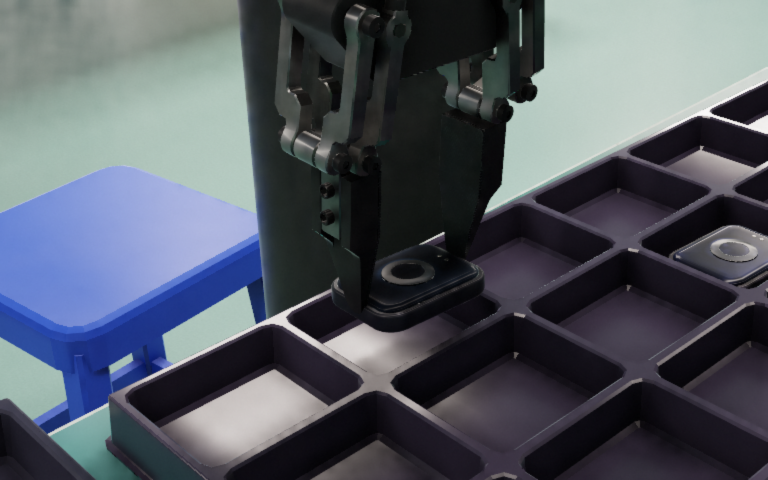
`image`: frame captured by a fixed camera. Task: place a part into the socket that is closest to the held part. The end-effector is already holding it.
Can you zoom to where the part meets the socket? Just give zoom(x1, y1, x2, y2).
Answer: zoom(200, 60, 600, 460)
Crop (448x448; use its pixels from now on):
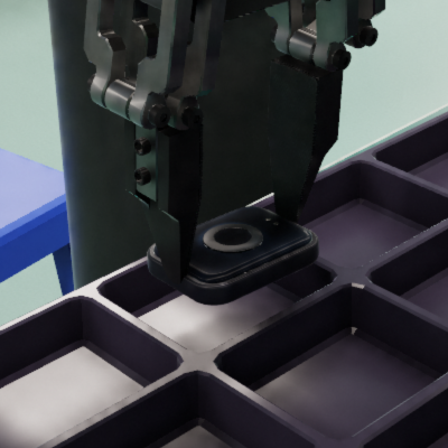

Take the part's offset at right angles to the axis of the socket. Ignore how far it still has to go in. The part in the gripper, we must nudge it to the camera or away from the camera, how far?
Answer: Away from the camera, 13 mm.

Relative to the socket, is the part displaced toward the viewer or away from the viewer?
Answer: Toward the viewer

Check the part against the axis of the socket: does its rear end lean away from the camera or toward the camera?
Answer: away

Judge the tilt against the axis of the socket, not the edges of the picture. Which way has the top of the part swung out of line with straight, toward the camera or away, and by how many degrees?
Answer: Away from the camera, 2°

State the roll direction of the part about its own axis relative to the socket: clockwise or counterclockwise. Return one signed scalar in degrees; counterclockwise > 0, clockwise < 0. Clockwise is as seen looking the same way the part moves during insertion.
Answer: -3

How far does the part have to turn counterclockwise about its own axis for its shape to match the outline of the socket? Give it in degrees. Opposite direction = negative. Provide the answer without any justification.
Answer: 3

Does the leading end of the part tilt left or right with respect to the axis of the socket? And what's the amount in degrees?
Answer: 1 degree right

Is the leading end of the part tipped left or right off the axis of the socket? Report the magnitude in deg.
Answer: 1 degree right
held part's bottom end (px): (233, 264)
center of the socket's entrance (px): (217, 281)
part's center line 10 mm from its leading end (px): (232, 238)
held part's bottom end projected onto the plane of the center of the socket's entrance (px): (234, 302)
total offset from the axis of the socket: 14 mm
